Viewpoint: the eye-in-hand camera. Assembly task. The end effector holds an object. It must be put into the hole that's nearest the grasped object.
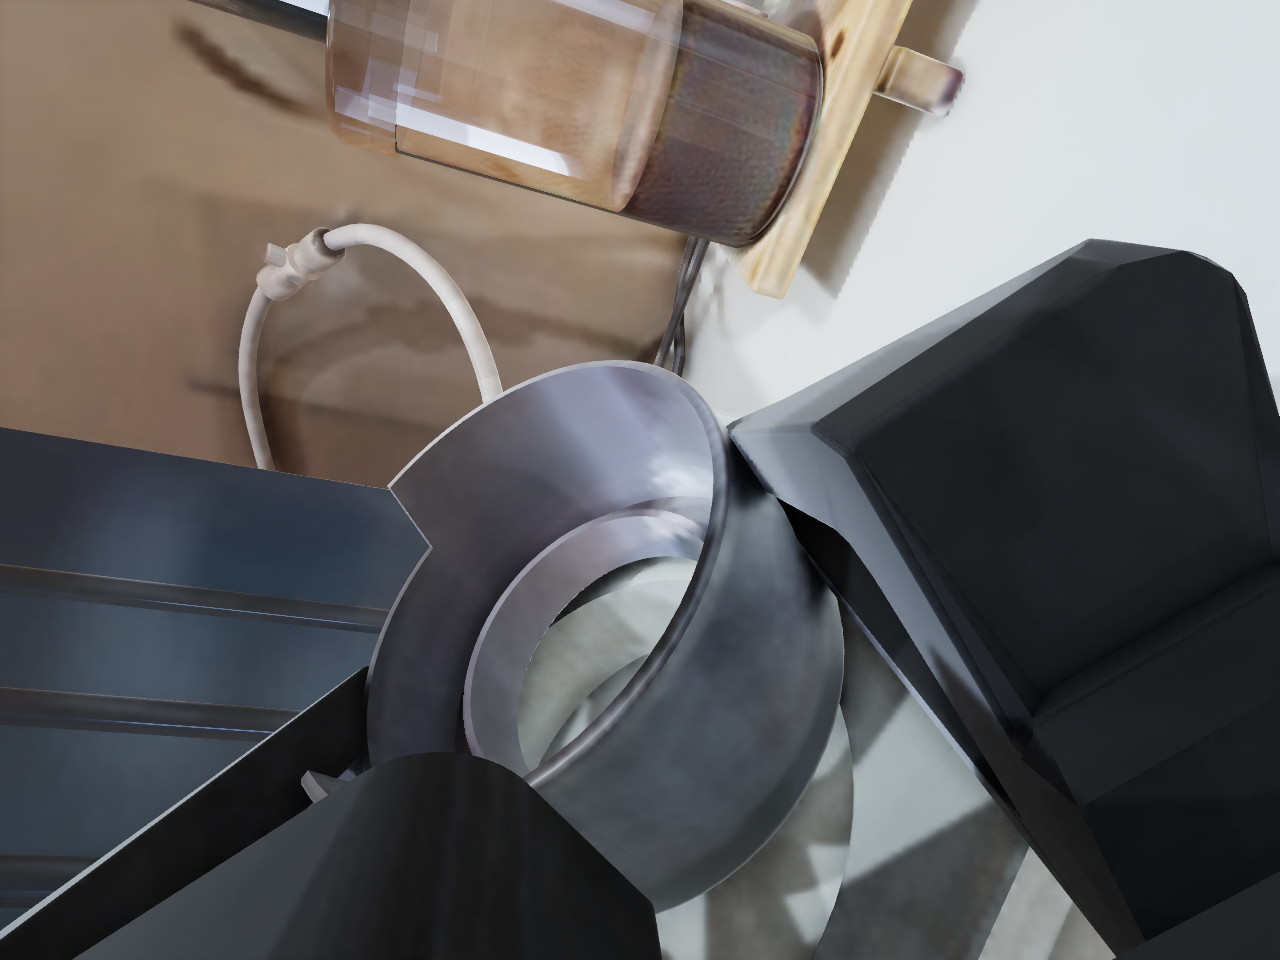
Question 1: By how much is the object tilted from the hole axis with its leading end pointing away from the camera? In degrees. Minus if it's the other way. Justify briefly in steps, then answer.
Leading end at (630, 674)
30 mm back along its center line: (518, 580)
If it were straight, that would be at (519, 580)
The difference has a component of 1.4 px further from the camera
At about 4.59 px/mm, that's 1.4 / 4.59 = 0.3 mm
Its back end leans asin(0.3 / 30) = 1° that way, so its leading end points nearer to the camera
Final answer: -1

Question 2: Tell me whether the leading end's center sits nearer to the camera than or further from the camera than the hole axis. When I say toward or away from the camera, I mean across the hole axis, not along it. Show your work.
Leading end at (630, 674), hole at (615, 789)
Gap along the axis ≈ 4.6 mm
Pushed straight in, it lands at (644, 686)
Its miss has a component of 33.3 px further from the camera
Scale that way ≈ 5.01 px/mm
Offset = 33.3 / 5.01 = 6.6 mm
Final answer: further

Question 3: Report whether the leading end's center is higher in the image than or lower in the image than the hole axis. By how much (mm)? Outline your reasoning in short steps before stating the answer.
Leading end at (630, 674), hole at (615, 789)
Gap along the axis ≈ 4.6 mm
Pushed straight in, it lands at (644, 686)
Its miss has a component of 99.7 px toward the top of the picture
Scale that way ≈ 6.51 px/mm
Offset = 99.7 / 6.51 = 15.3 mm
Final answer: higher, 15.3 mm
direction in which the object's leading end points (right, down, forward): [0.50, 0.59, 0.63]
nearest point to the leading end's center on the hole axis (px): (599, 779)
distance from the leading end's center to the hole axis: 16.7 mm
